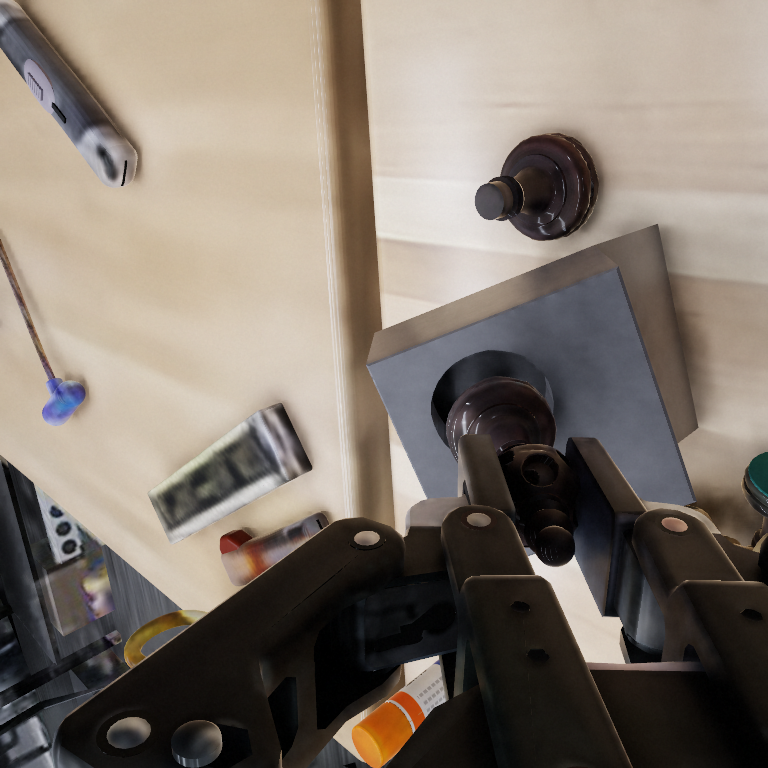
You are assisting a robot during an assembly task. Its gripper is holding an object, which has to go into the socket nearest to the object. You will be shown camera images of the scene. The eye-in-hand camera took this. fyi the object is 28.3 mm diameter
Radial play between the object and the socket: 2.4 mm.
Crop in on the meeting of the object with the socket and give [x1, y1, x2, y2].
[310, 300, 710, 700]
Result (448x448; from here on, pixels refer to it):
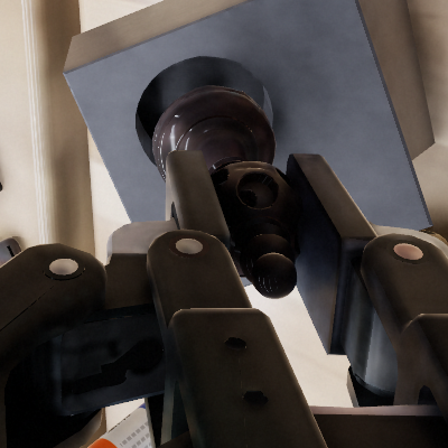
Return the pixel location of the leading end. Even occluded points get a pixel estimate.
(210, 140)
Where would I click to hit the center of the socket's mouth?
(203, 121)
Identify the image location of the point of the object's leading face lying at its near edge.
(199, 85)
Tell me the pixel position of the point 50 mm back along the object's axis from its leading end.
(258, 231)
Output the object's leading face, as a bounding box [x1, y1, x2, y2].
[152, 84, 269, 195]
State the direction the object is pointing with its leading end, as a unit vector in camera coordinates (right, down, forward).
[-0.03, -0.28, 0.96]
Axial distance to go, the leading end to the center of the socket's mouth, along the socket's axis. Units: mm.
4.6 mm
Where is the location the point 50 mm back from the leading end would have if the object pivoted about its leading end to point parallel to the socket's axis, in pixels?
(232, 246)
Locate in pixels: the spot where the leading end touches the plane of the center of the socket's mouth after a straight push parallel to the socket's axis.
(209, 133)
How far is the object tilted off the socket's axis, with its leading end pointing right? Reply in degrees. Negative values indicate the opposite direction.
-5.9
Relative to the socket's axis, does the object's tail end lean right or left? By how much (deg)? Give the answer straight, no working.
right, 5.9 degrees
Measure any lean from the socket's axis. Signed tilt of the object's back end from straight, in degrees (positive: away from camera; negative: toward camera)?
-2.2°
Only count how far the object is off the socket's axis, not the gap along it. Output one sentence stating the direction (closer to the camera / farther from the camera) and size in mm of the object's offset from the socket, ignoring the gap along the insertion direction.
The object is 3.4 mm farther from the camera.
